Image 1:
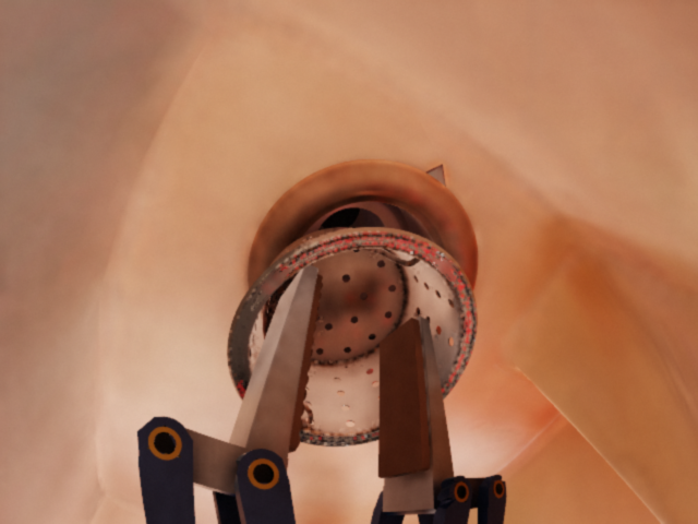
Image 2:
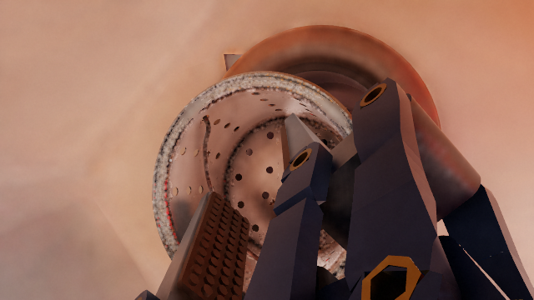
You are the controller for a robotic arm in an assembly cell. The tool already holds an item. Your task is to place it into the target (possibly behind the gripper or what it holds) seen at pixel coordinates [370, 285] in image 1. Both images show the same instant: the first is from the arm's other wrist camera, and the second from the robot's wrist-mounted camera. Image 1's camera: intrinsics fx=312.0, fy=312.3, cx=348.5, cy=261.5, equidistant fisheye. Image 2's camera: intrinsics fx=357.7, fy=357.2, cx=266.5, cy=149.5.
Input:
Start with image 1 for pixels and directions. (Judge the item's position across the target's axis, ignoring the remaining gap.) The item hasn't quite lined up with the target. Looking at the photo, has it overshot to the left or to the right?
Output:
It has overshot to the left.

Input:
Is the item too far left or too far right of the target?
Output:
left

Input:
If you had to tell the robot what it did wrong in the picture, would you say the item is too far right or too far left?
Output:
I'd say it's too far left.

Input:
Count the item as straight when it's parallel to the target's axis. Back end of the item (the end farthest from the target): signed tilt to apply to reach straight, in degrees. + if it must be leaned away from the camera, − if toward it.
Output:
2°

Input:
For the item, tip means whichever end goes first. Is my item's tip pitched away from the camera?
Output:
Yes.

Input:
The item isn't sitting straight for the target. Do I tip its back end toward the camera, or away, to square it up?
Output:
Away

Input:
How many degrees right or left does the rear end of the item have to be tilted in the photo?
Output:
7° left.

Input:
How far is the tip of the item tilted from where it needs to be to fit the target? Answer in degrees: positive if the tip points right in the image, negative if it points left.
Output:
-7°

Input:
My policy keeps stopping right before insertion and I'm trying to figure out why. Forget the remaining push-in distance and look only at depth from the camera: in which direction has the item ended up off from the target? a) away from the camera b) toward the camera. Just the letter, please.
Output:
b

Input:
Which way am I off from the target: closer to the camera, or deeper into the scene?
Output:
Closer to the camera.

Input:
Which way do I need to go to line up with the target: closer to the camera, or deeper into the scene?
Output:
Deeper into the scene.
